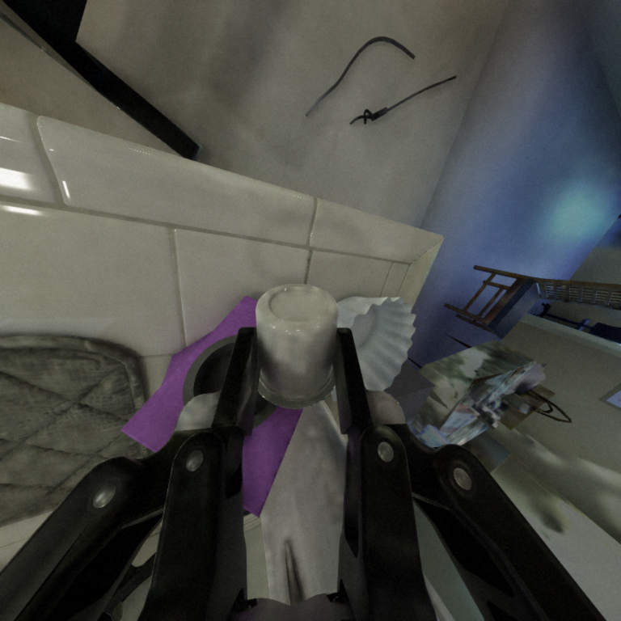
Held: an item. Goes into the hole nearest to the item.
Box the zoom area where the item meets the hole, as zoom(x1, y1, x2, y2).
zoom(110, 210, 440, 540)
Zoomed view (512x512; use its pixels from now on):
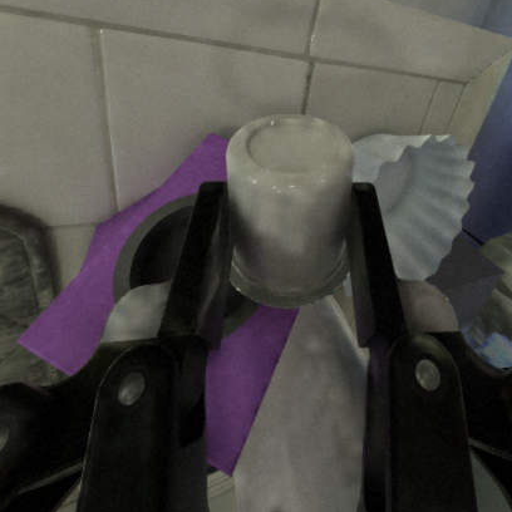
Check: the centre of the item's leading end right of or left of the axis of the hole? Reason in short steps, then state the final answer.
Leading end at (289, 240), hole at (199, 259)
Gap along the axis ≈ 19.0 mm
Pushed straight in, it lands at (285, 255)
Its miss has a component of 85.9 px right
Scale that way ≈ 2.5 px/mm
Offset = 85.9 / 2.5 = 34.4 mm
So: right
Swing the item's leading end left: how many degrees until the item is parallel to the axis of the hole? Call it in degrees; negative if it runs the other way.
0
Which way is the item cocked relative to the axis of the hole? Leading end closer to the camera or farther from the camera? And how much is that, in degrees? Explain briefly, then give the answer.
Leading end at (289, 240)
30 mm back along its center line: (291, 182)
If it were straight, that would be at (298, 203)
The difference has a component of 24.4 px farther from the camera
At about 3.0 px/mm, that's 24.4 / 3.0 = 8.1 mm
Its rear end leans asin(8.1 / 30) = 16° that way, so its leading end points closer to the camera
So: closer, 16 degrees
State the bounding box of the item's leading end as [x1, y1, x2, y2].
[220, 192, 354, 309]
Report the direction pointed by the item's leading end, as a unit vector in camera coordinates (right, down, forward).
[-0.07, 0.78, 0.62]
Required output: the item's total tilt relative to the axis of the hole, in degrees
16 degrees
